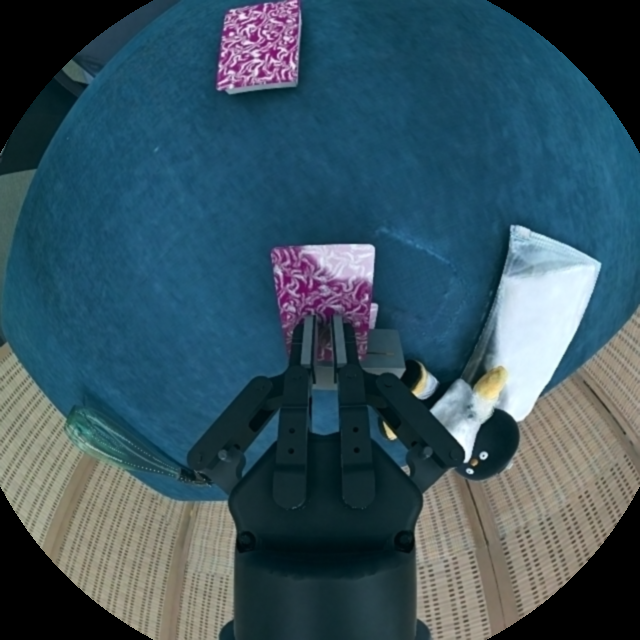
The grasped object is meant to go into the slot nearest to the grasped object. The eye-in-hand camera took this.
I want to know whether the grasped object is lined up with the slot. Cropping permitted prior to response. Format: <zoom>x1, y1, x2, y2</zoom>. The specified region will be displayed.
<zoom>220, 220, 440, 440</zoom>
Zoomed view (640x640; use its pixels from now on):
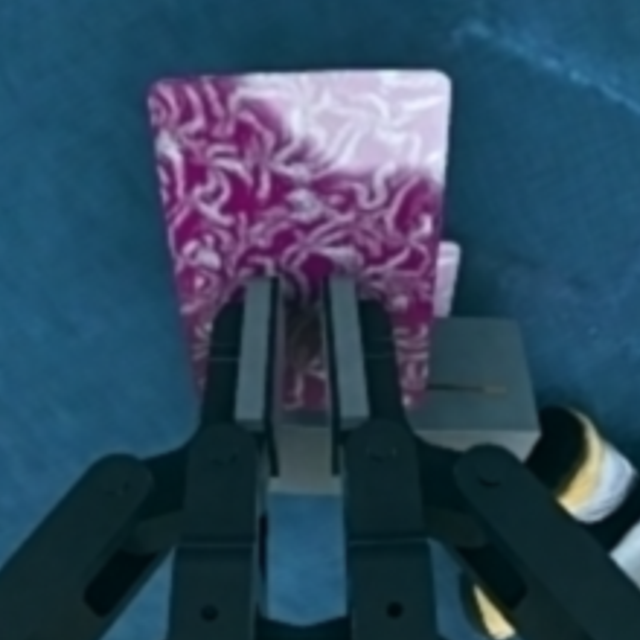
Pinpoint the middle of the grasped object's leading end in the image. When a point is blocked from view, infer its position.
(310, 410)
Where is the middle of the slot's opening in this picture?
(380, 385)
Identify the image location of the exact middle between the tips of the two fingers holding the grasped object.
(302, 327)
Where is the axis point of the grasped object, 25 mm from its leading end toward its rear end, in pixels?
(307, 335)
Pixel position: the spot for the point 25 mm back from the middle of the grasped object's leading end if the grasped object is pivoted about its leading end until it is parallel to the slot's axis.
(317, 350)
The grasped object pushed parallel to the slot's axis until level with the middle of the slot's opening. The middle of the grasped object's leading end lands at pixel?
(309, 417)
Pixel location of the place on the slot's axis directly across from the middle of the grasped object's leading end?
(381, 377)
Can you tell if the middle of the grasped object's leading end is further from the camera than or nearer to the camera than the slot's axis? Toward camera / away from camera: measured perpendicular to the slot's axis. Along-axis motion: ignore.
nearer
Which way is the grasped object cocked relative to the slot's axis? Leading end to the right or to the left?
right
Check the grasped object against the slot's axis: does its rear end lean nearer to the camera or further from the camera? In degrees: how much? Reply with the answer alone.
10 degrees further
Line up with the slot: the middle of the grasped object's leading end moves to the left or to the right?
right
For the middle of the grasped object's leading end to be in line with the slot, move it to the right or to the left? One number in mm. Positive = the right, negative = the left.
17
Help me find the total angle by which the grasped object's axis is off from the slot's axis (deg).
12
